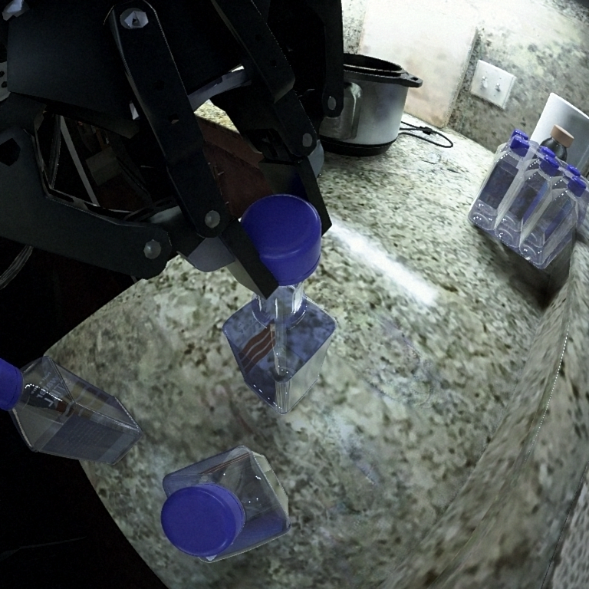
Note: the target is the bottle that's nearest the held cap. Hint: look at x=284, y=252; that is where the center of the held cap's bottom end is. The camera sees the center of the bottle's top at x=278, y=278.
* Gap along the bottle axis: 26 mm
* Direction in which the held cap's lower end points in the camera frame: [0.06, 0.38, 0.92]
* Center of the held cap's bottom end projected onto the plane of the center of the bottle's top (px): x=283, y=287
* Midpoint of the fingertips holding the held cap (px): x=286, y=255
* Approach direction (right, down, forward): [-0.03, 0.55, 0.83]
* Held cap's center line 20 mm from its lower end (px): x=279, y=225
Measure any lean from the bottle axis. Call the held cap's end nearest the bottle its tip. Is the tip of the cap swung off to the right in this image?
Yes.
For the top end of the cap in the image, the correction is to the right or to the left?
right
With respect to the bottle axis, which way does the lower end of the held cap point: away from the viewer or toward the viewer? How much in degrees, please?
Away, 11°
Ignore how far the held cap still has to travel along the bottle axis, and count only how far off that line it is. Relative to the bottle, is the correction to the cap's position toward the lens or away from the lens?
Away from the lens
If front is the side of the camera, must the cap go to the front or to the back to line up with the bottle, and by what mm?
To the back, 6 mm.
